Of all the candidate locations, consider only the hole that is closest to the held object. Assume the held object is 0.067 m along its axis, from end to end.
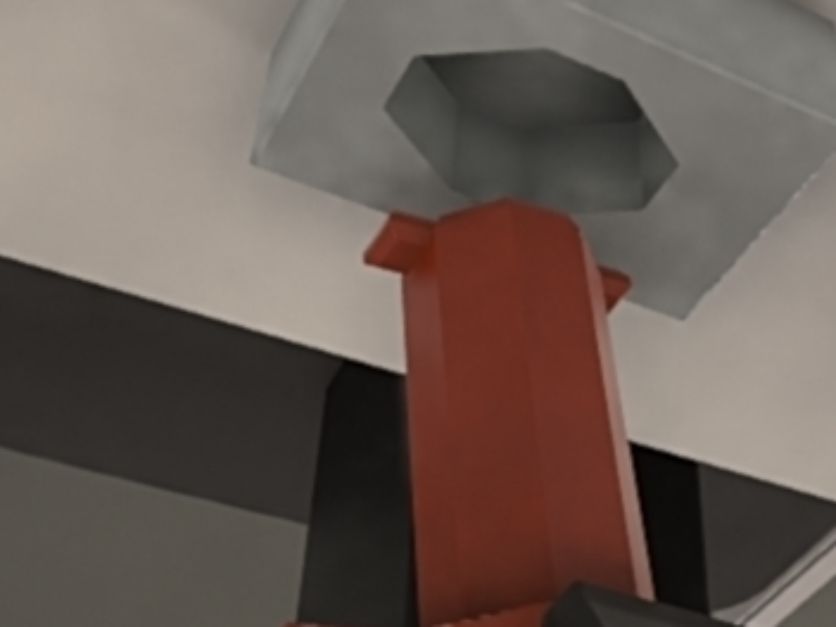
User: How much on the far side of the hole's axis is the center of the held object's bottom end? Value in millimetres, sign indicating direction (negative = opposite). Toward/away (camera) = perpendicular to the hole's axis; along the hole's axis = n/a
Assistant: 10.0
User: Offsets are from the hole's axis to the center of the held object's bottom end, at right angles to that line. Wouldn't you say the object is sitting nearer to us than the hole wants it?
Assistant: No
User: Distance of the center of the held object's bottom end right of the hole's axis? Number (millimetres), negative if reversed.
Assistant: -3.6
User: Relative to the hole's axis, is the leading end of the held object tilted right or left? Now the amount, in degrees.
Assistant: Left, 6 degrees
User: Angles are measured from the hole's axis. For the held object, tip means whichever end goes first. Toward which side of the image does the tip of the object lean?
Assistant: Left
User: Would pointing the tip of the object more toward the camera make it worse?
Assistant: Yes
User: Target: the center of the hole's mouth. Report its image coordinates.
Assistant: [534, 137]
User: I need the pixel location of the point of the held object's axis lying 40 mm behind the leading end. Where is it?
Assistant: [535, 581]
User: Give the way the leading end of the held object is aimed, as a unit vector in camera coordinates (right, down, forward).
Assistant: [-0.14, -0.76, 0.63]
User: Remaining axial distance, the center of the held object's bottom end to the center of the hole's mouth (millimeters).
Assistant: 8.3 mm
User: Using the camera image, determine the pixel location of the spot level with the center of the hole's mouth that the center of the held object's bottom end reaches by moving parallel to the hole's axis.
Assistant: [500, 202]
